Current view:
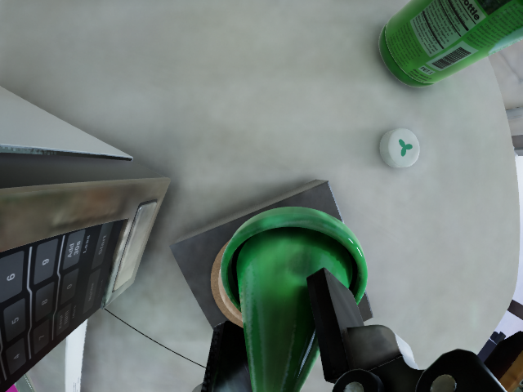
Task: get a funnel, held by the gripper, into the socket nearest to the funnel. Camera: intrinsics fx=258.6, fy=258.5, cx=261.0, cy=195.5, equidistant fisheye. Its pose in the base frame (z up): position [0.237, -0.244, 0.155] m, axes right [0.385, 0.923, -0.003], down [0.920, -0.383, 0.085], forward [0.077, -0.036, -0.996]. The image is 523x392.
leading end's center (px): (294, 271)
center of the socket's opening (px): (272, 284)
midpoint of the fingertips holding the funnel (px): (280, 306)
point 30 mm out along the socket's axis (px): (275, 307)
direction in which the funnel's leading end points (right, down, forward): [0.18, -0.33, 0.93]
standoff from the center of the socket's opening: 35.3 mm
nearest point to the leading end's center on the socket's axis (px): (275, 312)
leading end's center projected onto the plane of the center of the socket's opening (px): (287, 251)
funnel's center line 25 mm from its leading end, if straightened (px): (301, 294)
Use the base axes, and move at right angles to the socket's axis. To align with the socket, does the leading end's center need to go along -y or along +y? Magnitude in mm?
17.0 mm -y
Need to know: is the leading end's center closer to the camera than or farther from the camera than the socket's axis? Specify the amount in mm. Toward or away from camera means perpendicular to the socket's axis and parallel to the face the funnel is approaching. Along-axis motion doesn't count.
21.0 mm closer
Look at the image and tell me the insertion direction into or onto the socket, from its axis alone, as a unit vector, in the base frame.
[0.00, 0.00, -1.00]
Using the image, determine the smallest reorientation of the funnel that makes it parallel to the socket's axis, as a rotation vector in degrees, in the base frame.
[-15, -10, 0]
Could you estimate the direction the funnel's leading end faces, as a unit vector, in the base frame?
[-0.16, 0.26, -0.95]
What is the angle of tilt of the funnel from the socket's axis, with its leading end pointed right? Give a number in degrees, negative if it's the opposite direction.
13.0
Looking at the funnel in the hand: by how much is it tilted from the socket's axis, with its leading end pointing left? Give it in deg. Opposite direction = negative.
-13.0
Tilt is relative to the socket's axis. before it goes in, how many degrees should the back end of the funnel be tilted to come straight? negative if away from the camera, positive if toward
+12.7°
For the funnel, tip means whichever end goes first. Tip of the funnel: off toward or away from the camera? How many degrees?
Toward, 12.7°
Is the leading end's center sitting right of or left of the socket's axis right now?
right
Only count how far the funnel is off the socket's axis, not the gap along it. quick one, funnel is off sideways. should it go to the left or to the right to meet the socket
to the left
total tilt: 18.1 degrees
